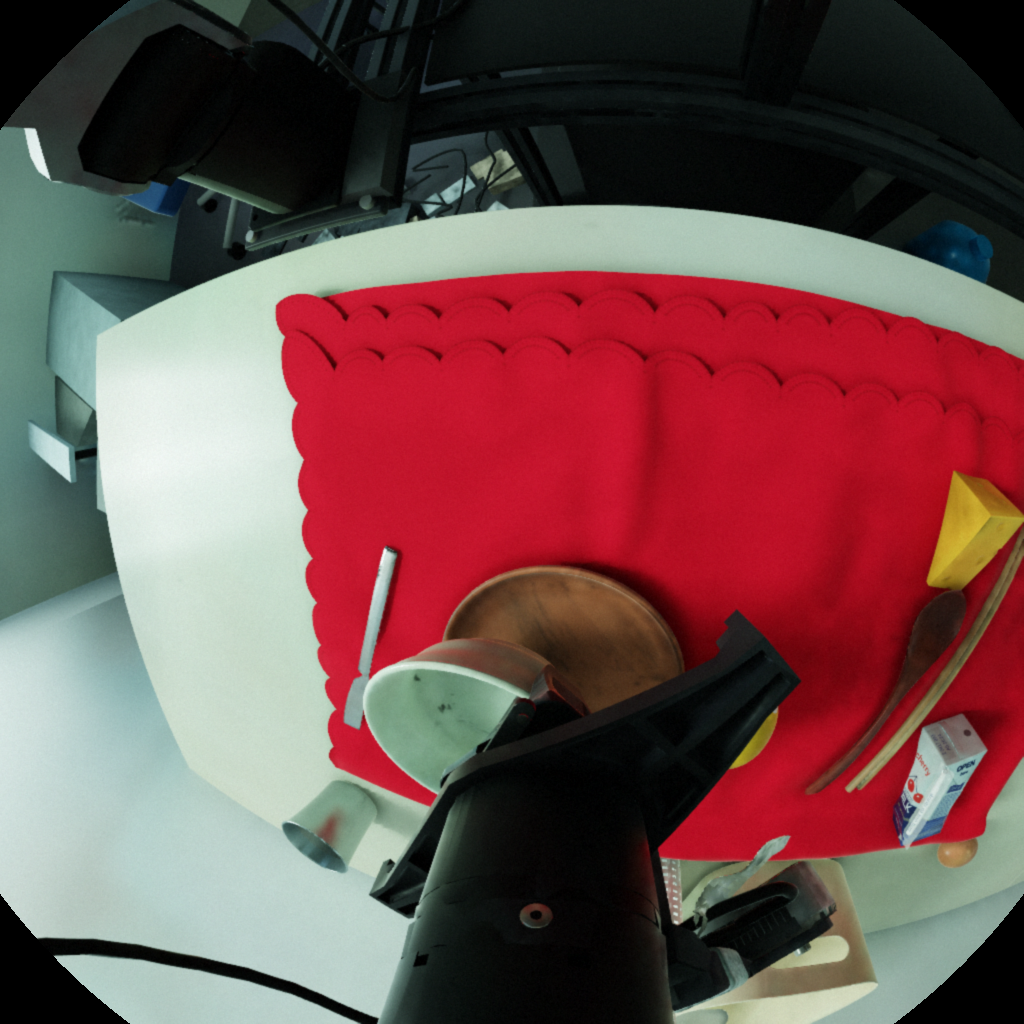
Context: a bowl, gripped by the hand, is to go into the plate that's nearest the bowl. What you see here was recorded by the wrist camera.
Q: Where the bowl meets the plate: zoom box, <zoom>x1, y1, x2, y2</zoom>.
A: <zoom>280, 460, 750, 930</zoom>
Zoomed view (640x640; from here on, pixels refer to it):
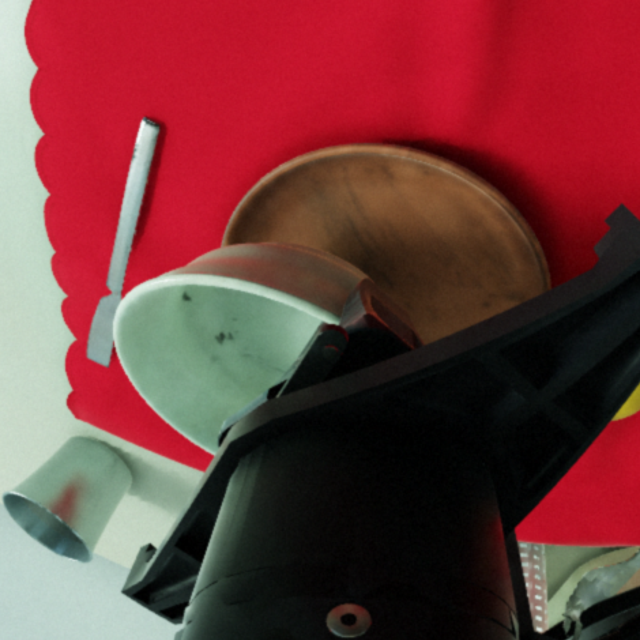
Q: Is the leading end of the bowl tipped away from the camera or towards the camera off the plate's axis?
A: towards
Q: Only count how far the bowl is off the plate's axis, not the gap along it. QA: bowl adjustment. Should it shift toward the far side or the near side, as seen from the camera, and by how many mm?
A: Near side, 10.5 mm
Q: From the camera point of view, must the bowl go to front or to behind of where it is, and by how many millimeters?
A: To front, 10.5 mm
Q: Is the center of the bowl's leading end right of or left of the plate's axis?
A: left
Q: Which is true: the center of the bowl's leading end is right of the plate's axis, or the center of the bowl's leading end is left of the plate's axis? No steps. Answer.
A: left
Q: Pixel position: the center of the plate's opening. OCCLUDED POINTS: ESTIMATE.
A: (377, 305)
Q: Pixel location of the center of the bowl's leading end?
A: (303, 316)
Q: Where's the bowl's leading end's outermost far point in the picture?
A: (283, 366)
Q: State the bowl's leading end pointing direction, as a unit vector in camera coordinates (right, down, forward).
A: [0.31, -0.38, 0.87]
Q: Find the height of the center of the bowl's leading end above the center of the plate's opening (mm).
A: 13.4
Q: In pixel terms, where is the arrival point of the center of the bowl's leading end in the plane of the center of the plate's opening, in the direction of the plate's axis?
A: (312, 299)
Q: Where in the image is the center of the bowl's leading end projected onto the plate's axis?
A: (370, 323)
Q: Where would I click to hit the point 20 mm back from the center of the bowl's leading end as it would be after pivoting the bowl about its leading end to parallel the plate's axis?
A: (288, 344)
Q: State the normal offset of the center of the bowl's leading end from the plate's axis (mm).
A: 29.2
